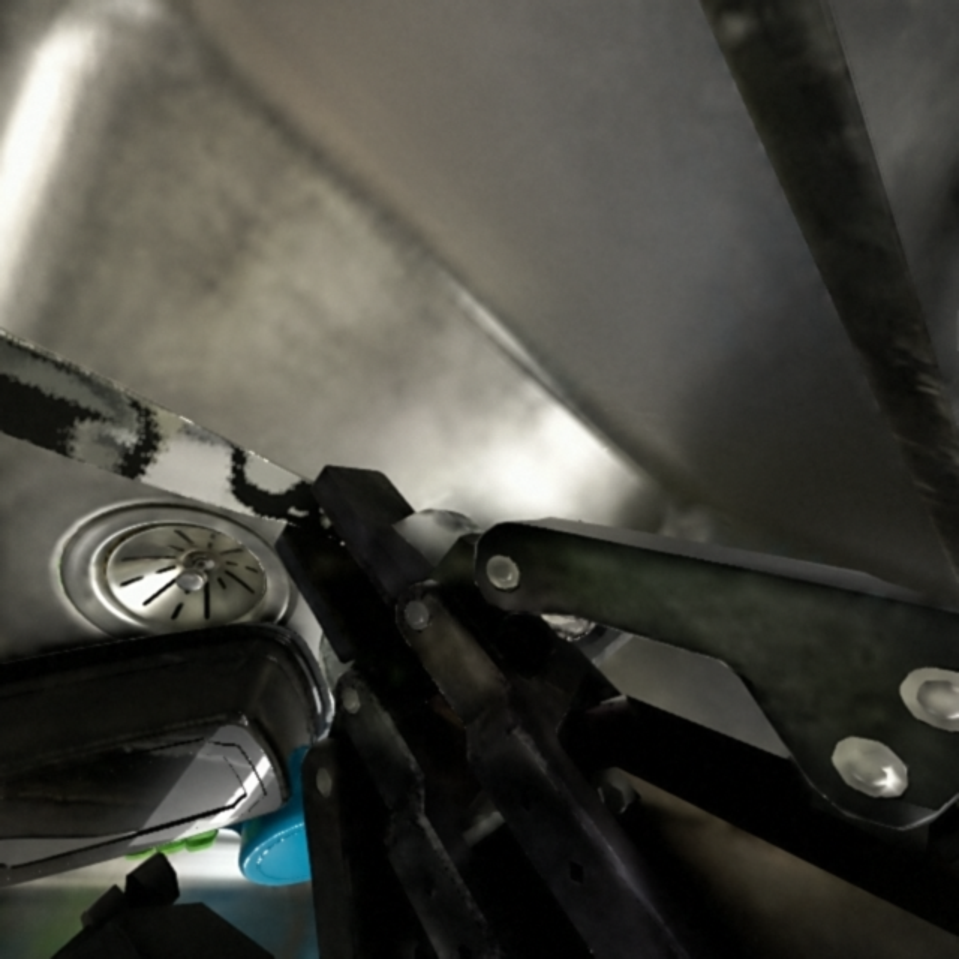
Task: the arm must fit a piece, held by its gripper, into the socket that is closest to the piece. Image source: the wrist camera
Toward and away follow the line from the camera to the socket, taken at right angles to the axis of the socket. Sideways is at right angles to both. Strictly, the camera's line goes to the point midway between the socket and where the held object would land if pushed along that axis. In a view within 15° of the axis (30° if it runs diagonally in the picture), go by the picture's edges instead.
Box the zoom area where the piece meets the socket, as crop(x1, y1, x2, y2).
crop(490, 560, 640, 710)
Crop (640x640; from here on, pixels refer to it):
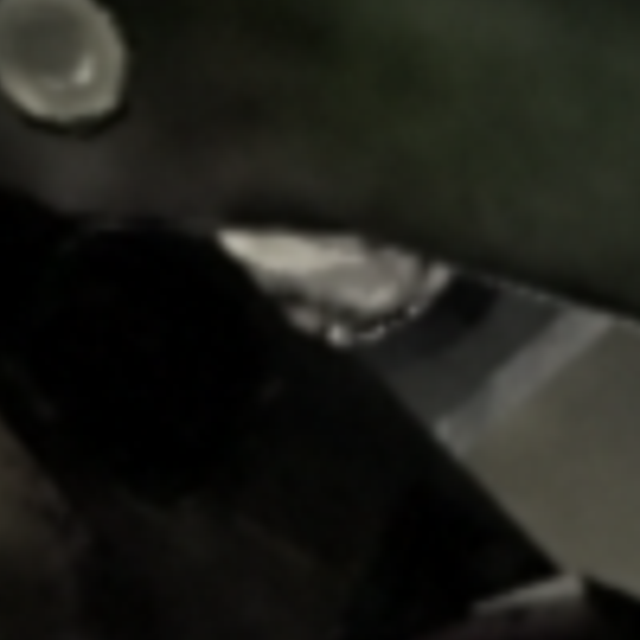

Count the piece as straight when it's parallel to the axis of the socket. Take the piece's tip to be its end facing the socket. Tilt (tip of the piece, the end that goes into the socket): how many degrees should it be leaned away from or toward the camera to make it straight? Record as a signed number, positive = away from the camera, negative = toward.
10°

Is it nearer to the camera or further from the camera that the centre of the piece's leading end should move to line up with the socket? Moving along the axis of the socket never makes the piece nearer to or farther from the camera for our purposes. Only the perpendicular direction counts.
Further

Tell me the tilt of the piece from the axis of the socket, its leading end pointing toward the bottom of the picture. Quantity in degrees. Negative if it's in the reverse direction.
21

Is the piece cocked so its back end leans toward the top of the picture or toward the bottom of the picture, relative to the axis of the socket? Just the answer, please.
Up

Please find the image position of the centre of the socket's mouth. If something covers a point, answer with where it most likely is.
[423, 277]

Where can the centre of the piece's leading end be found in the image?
[408, 276]

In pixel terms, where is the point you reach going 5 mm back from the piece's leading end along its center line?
[379, 263]

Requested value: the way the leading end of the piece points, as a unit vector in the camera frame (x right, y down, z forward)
[0.73, 0.46, 0.51]

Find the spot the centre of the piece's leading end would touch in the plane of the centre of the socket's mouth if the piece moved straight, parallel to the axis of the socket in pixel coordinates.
[447, 266]

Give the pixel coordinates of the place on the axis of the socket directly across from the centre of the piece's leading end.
[384, 288]

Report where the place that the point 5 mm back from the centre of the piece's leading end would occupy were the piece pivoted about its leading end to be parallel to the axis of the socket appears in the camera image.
[391, 280]
